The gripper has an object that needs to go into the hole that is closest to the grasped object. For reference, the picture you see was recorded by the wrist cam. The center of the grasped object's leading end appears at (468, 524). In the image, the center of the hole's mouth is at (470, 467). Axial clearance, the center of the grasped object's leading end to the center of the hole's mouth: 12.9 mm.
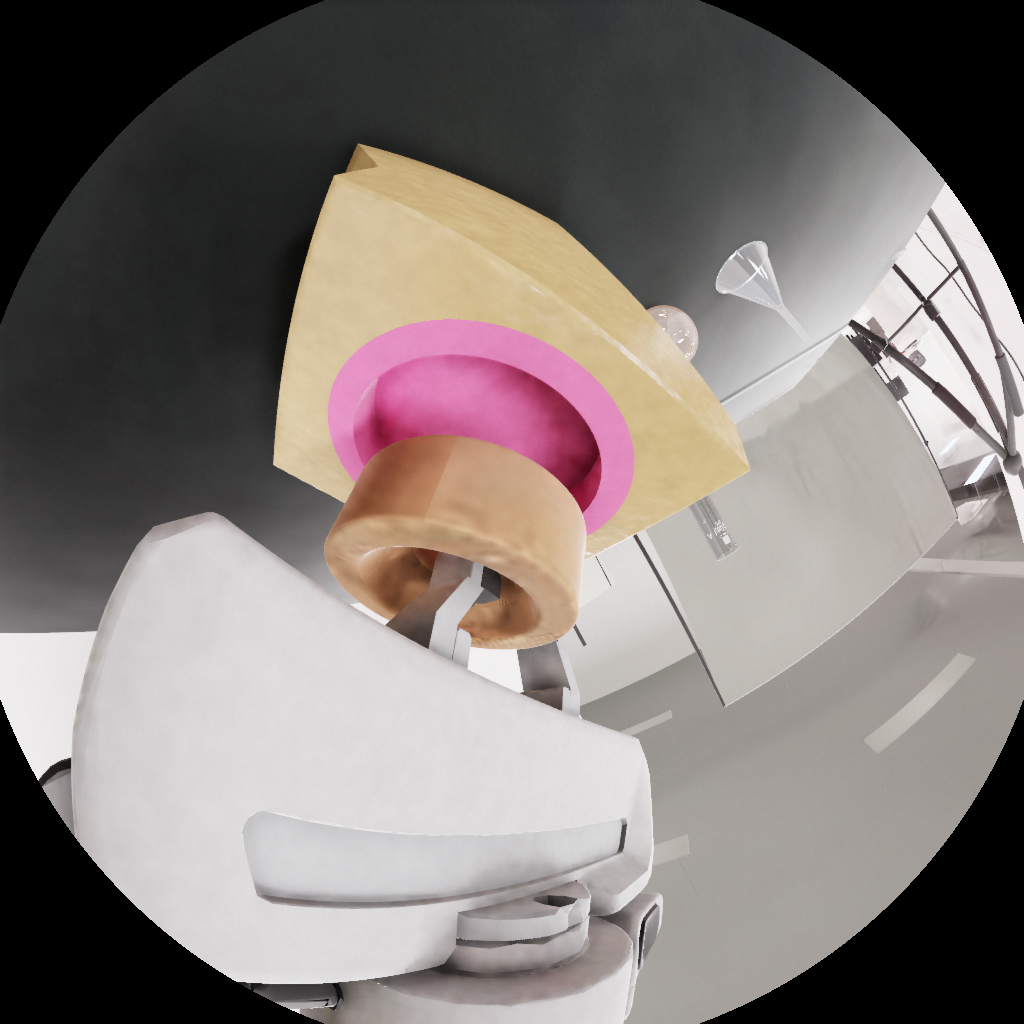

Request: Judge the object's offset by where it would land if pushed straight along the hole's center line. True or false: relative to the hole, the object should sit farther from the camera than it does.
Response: False
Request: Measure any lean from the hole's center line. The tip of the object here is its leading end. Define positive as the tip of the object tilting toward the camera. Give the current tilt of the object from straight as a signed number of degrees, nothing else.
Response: -2.9
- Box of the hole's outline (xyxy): [353, 354, 601, 539]
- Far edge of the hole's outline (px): (452, 531)
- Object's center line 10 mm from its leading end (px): (460, 548)
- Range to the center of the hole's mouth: 12.5 cm
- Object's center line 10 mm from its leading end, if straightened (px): (460, 549)
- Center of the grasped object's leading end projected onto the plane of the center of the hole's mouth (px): (476, 495)
